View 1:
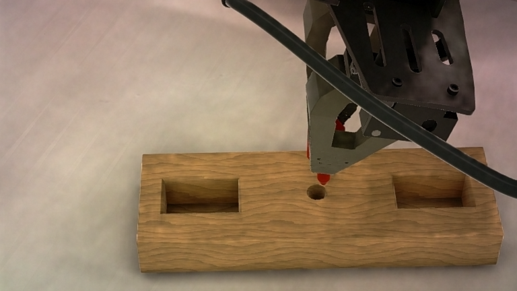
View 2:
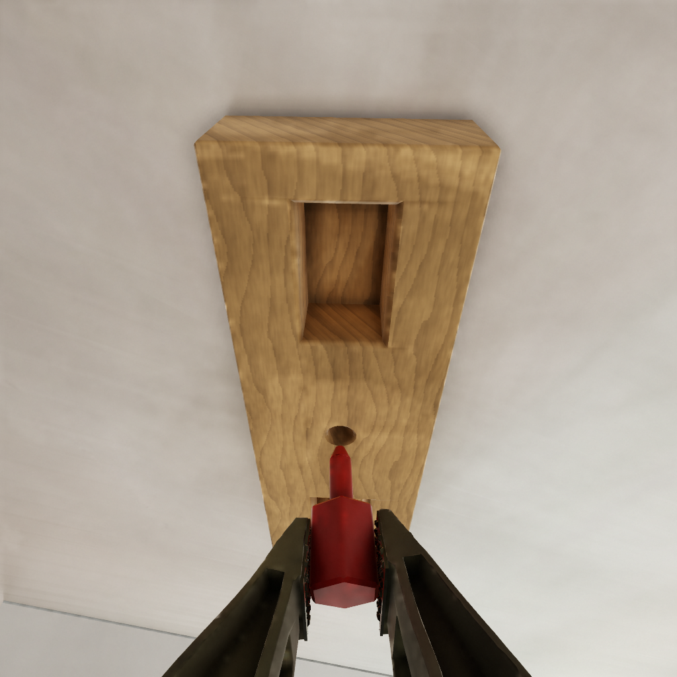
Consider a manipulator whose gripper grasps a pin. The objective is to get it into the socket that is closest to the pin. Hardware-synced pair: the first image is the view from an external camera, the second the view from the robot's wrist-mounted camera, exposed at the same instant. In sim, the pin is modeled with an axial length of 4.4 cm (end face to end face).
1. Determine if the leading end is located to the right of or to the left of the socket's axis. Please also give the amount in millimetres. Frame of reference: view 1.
3.1 mm right
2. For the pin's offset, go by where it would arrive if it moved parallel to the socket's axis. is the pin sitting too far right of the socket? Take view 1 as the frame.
yes
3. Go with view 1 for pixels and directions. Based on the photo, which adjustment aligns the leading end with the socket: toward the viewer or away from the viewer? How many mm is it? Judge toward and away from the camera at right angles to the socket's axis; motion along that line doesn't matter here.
0.3 mm toward
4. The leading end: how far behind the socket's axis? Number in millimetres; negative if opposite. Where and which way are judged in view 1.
0.3
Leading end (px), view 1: [323, 183]
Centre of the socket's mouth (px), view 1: [316, 192]
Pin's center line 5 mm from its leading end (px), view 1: [323, 177]
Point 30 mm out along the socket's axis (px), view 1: [319, 153]
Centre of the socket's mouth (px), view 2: [340, 436]
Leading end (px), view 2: [339, 447]
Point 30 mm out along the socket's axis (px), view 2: [337, 519]
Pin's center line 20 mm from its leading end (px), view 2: [341, 504]
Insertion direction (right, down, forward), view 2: [0.03, -0.63, 0.78]
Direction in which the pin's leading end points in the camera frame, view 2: [-0.02, -0.63, 0.77]
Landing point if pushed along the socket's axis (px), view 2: [340, 430]
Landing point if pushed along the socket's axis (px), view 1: [322, 192]
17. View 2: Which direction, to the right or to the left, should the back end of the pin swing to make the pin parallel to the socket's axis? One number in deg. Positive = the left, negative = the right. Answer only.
3
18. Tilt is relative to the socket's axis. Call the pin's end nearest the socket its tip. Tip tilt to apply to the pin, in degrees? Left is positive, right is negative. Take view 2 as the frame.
-3°
